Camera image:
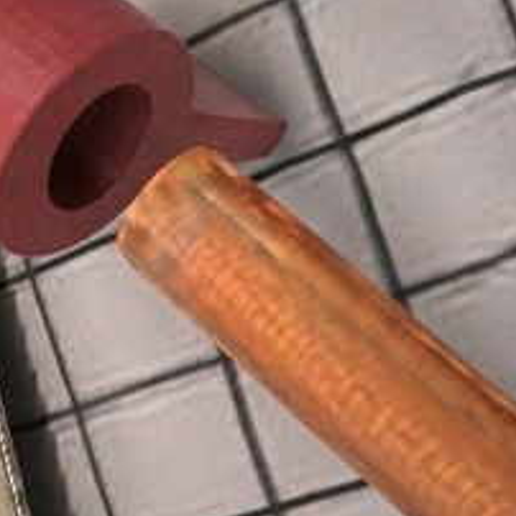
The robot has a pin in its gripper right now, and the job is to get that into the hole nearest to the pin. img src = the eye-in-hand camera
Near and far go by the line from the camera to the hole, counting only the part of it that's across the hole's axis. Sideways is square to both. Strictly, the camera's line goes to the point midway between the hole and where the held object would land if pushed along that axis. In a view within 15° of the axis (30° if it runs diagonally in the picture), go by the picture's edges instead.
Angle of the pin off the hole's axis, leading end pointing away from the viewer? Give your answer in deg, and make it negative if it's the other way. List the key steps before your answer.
If it were straight, the pin would be seen about 65° from end-on
It's seen about 71° from end-on
Its back end leans 71 - 65 = 6° away from the viewer, so its leading end points toward the viewer
=> -6

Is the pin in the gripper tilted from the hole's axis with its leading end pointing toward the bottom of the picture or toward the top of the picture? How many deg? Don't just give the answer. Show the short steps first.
Leading end at (160, 198)
50 mm back along its center line: (378, 384)
If it were straight, that would be at (379, 375)
The difference has a component of 7.8 px toward the bottom of the picture
At about 6.19 px/mm, that's 7.8 / 6.19 = 1.3 mm
Its back end leans asin(1.3 / 50) = 1° that way, so its leading end points toward the top of the picture
=> 1° up

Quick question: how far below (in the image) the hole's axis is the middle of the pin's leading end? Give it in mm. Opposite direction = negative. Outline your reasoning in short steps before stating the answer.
Leading end at (160, 198), hole at (101, 148)
Gap along the axis ≈ 15.5 mm
Pushed straight in, it lands at (100, 149)
Its miss has a component of 0.8 px toward the bottom of the picture
Scale that way ≈ 5.55 px/mm
Offset = 0.8 / 5.55 = 0.1 mm
=> 0.1

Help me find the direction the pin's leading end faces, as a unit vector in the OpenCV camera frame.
[-0.76, -0.61, 0.25]

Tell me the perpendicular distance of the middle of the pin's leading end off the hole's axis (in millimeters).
0.1
